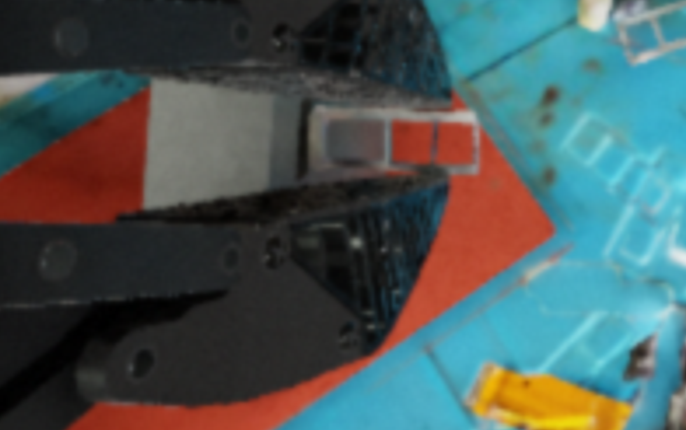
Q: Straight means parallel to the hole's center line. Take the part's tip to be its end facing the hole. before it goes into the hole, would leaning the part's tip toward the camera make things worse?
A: no
